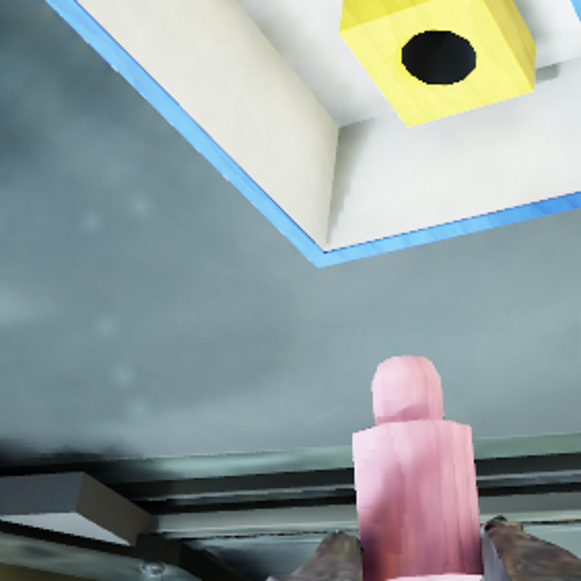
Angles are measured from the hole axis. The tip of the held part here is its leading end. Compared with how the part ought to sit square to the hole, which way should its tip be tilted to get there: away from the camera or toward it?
Away from the camera

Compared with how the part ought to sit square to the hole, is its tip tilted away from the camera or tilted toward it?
Toward it

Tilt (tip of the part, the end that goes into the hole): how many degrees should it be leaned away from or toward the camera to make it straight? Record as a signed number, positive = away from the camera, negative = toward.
8.8°

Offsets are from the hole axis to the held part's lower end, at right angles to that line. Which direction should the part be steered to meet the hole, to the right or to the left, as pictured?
It should be steered to the right.

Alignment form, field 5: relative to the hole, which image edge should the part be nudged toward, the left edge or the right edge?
Right edge

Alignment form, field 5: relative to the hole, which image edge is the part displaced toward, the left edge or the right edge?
Left edge

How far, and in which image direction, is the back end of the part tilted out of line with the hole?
9.0° to the right

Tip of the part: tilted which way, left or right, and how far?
9.0° to the left

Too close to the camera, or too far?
Too far.

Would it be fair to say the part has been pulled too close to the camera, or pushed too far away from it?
pushed

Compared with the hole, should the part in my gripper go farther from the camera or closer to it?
It should go closer to the camera.
